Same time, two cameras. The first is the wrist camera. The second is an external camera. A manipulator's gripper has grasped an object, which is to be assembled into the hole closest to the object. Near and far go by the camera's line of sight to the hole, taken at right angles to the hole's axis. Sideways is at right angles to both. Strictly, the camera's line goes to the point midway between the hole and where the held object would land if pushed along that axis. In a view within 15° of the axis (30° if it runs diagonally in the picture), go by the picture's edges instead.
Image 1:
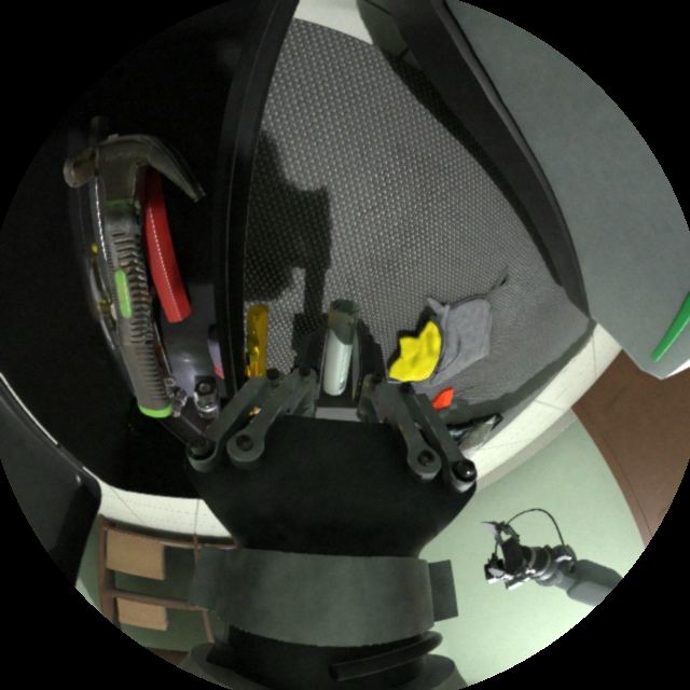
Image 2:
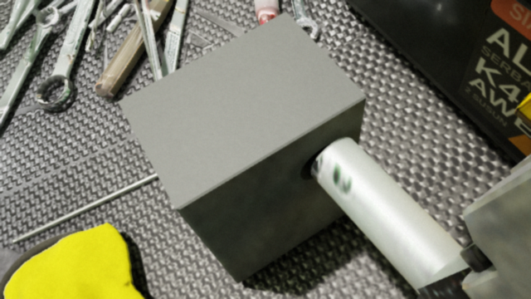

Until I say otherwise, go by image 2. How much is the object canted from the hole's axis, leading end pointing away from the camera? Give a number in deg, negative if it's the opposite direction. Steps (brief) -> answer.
If it were straight, the object would be seen about 68° from end-on
It's seen about 71° from end-on
Its rear end leans 71 - 68 = 3° away from the camera, so its leading end points toward the camera
Answer: -3
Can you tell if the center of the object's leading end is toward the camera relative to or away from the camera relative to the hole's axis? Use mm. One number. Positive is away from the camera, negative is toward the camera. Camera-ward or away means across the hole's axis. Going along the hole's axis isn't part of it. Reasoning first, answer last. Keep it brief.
Image 2: leading end at (330, 155), hole at (324, 160)
Image 1: leading end at (333, 387), hole at (334, 383)
Let g be the gap along the axis, d the offset away from image 2's camera, and s the offset to the right in image 2
s ≈ 2.4 mm
In image 2 it looks -0.1 mm out along the axis: 0.93 g + 0.37 d = -0.1
In image 1 it looks 0.4 mm across the axis (right is positive): -0.56 d - 0.83 s = 0.4
Solving: g = 1.6 mm, d = -4.3 mm
Answer: -4.3
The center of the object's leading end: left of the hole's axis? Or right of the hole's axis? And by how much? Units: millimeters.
Right, 2.4 mm
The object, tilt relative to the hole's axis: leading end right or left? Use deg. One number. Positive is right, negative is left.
-4
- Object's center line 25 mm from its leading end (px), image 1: (336, 363)
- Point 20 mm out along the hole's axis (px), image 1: (339, 366)
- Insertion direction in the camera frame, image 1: [-0.21, 0.76, 0.62]
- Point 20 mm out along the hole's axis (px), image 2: (362, 208)
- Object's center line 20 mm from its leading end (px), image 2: (374, 201)
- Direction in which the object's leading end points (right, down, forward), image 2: [-0.59, -0.68, 0.43]
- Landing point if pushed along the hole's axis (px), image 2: (327, 152)
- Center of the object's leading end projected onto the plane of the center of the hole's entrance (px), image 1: (333, 388)
